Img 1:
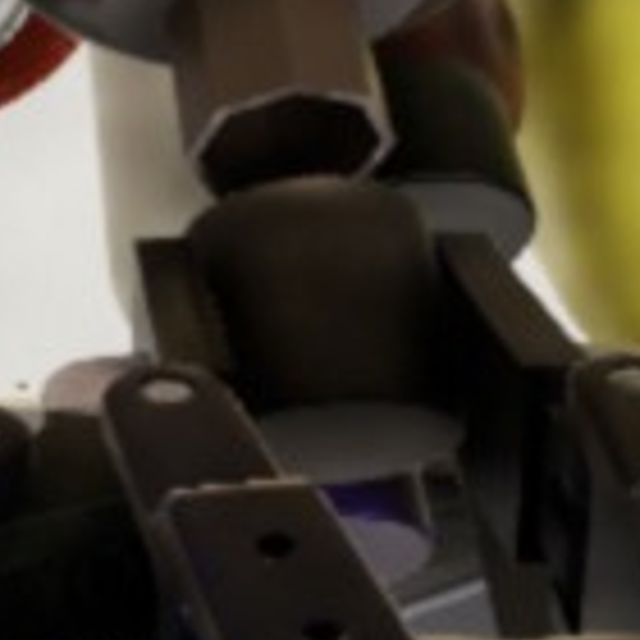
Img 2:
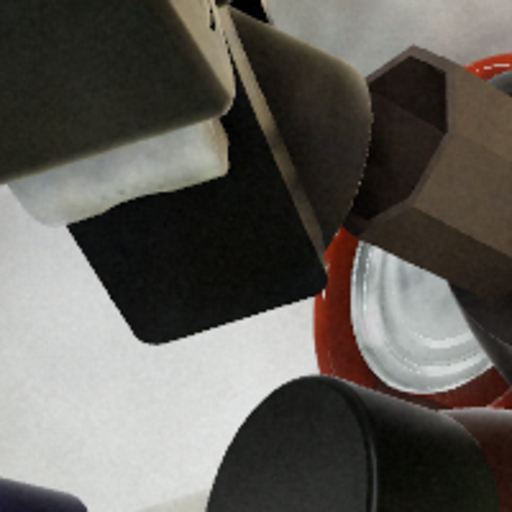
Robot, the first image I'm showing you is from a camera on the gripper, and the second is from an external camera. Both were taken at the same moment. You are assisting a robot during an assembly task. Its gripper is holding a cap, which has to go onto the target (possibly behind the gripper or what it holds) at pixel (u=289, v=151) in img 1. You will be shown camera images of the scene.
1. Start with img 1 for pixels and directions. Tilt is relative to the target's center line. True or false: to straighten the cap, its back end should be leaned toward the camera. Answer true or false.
true
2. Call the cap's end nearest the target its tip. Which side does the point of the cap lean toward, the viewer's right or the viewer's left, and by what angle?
The viewer's right, 3°
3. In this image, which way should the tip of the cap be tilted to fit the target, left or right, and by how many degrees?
Left, 3 degrees
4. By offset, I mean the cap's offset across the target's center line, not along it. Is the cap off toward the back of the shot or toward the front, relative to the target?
Toward the back
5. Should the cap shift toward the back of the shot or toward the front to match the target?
Toward the front
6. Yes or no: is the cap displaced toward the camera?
No
